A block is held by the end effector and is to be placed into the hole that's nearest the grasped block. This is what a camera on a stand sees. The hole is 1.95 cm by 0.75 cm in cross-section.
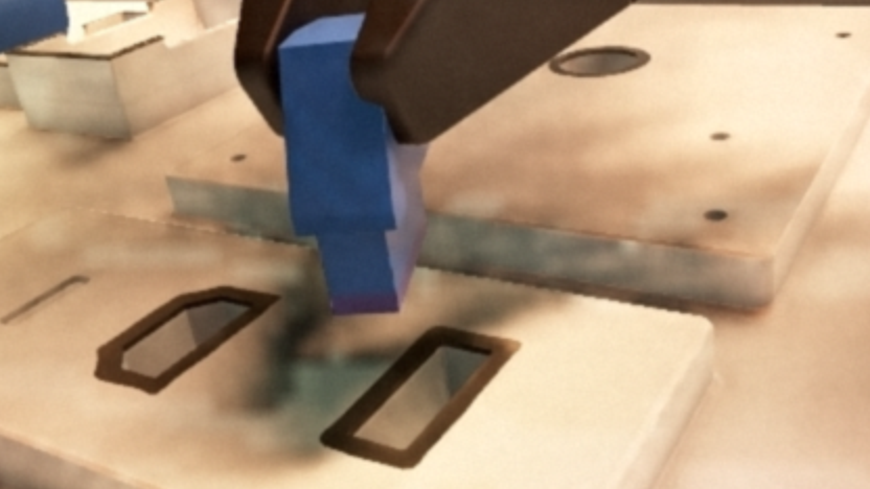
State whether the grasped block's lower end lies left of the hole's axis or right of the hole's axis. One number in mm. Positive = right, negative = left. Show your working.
Lower end at [384, 267], hole at [424, 390]
Gap along the axis ≈ 14.7 mm
Pushed straight in, it lands at [403, 383]
Its miss has a component of 18.6 px left
Scale that way ≈ 9.02 px/mm
Offset = 18.6 / 9.02 = 2.1 mm
So: -2.1
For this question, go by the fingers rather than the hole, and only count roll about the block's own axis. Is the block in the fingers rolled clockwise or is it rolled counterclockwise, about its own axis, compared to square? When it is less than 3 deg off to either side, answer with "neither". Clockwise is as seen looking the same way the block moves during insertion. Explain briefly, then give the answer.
Across its lower end, its midline runs from [353, 269] to [414, 266]
Square in the fingers, that would run from [357, 264] to [411, 271]
So it's rolled about 20° counterclockwise
So: counterclockwise
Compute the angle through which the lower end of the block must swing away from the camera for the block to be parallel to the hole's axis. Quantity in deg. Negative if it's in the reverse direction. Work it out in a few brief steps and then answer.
If it were straight, the block would be seen about 63° from end-on
It's seen about 62° from end-on
Its top leans 63 - 62 = 1° closer to the camera, so its lower end points farther from the camera
So: -1
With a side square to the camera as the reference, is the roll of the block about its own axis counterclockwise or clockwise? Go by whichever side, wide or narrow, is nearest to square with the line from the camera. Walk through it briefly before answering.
Across its lower end, its midline runs from [353, 269] to [414, 266]
Square to the camera, that would run from [353, 273] to [415, 262]
So it's rolled about 16° clockwise
So: clockwise
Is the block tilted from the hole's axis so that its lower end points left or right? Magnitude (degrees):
right, 1 deg
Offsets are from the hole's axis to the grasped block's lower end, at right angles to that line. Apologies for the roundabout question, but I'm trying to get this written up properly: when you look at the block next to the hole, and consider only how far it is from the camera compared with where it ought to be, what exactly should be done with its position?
Move it closer to the camera
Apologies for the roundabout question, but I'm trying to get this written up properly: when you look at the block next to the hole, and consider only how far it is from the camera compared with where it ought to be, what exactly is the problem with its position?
It's too far from the camera
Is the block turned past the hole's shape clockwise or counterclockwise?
counterclockwise
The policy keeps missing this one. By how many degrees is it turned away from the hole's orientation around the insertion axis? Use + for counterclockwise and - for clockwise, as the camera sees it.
23°
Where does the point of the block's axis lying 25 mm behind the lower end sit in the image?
[340, 36]
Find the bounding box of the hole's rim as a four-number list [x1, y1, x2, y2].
[345, 338, 495, 451]
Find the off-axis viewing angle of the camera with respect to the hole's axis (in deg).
55 deg
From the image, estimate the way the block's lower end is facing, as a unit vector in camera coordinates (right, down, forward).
[0.14, 0.89, 0.44]
